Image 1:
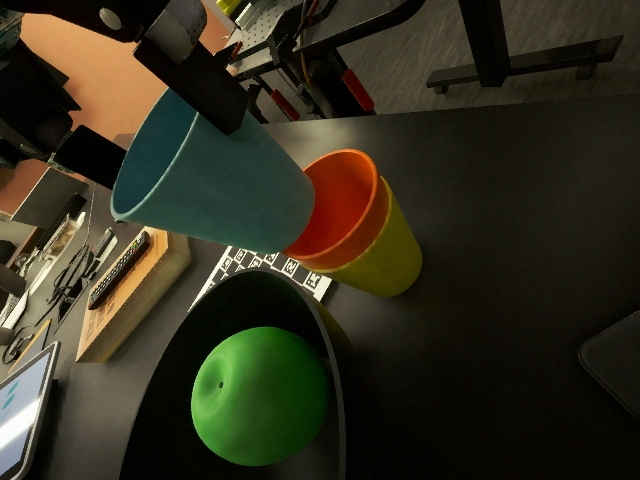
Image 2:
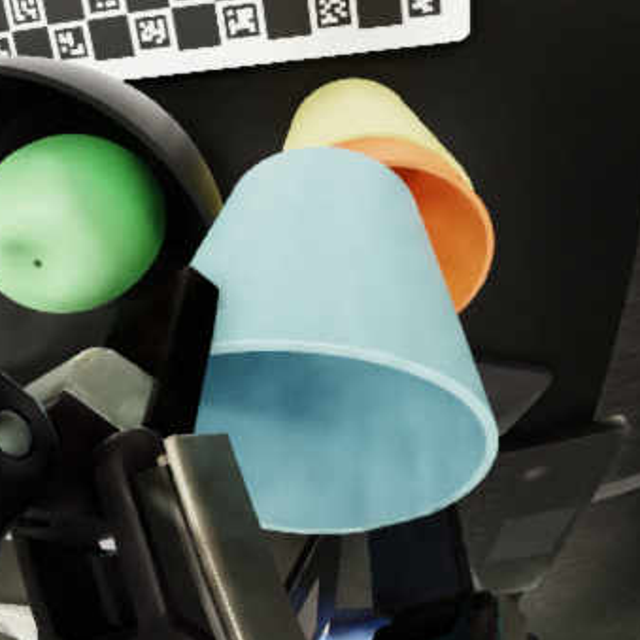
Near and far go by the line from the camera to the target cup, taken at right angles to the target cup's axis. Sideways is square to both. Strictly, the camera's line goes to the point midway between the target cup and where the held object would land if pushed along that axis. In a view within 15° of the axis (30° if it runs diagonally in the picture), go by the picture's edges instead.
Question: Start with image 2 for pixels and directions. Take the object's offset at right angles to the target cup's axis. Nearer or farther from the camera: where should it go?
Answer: farther
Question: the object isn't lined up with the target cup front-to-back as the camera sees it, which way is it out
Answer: forward, toward the camera
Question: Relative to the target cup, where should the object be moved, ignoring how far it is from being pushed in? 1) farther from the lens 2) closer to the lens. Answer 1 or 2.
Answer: 1
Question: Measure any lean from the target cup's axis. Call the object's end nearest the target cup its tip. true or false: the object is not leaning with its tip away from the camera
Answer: true
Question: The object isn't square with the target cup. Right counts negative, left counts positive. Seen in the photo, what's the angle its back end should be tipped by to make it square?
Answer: -6°
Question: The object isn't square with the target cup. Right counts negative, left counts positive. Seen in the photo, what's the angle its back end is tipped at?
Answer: 6°
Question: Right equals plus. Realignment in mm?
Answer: 15.6 mm
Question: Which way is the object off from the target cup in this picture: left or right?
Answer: left
